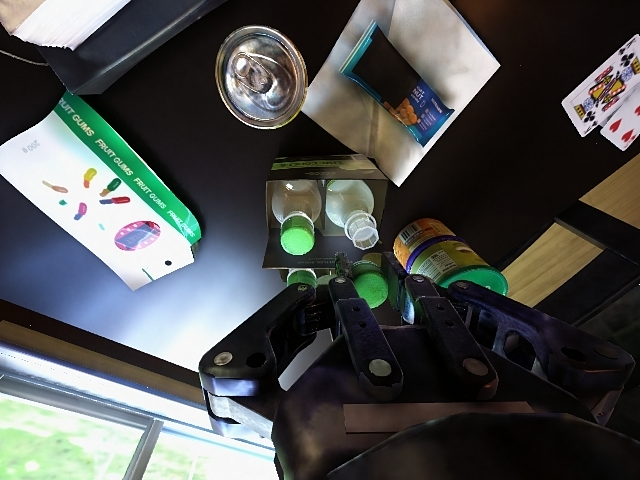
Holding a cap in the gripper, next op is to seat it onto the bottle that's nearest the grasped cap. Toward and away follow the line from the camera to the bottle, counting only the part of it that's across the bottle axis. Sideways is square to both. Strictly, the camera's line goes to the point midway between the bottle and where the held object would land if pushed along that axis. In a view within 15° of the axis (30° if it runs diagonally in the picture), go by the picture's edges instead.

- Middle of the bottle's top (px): (365, 238)
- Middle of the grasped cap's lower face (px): (363, 279)
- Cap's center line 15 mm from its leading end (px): (367, 288)
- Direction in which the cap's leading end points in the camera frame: [-0.01, -0.22, 0.97]
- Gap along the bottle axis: 36.7 mm
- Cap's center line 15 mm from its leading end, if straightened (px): (369, 294)
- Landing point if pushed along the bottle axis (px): (352, 249)
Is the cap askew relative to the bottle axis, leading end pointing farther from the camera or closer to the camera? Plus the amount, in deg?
Farther, 17°
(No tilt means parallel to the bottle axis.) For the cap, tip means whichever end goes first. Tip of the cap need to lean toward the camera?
Yes
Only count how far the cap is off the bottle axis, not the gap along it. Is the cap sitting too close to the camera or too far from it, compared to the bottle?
Too far
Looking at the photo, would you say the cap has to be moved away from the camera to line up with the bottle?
No
